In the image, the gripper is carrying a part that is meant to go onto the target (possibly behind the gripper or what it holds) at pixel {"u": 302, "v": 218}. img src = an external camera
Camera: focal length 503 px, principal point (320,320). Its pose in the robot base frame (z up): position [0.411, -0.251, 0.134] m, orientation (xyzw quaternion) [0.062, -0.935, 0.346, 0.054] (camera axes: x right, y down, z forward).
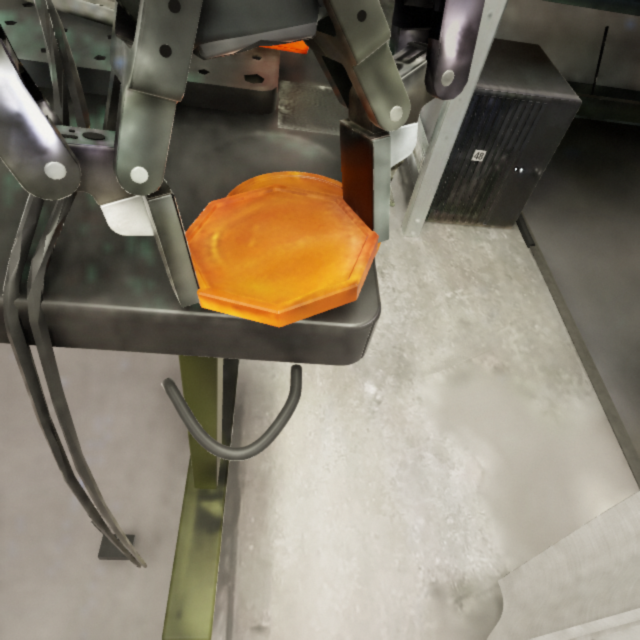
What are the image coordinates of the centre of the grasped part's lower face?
(278,255)
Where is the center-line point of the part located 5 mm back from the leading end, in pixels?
(277,243)
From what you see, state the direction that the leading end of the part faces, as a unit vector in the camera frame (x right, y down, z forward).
[0.01, 0.66, 0.75]
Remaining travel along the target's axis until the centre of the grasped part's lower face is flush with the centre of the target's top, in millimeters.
9.7 mm
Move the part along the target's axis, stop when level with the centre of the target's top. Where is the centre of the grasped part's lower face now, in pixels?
(276,274)
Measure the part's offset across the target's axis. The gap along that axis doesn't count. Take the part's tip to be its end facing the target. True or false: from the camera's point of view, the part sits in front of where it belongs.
True
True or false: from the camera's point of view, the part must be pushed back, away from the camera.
True
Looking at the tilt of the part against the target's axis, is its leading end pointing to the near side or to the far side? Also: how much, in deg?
near side, 0.9°
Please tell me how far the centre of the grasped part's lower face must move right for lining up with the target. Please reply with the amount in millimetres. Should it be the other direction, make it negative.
7.3
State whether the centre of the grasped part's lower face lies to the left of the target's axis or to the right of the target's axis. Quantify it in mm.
left, 7.3 mm
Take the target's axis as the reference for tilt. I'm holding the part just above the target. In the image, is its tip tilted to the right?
Yes
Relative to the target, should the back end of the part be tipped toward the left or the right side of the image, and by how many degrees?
Toward the right side, 8.8 degrees
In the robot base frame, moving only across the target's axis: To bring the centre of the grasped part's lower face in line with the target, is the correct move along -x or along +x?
-x
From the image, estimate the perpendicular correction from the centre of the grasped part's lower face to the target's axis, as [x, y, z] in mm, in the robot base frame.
[-6.3, -34.5, 0.0]
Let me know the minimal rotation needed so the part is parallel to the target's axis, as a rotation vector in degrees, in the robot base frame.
[-1, -9, 0]
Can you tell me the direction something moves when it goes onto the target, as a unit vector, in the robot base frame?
[0.00, 0.00, -1.00]
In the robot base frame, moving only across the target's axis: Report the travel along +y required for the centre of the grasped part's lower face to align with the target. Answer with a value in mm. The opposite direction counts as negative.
-34.5
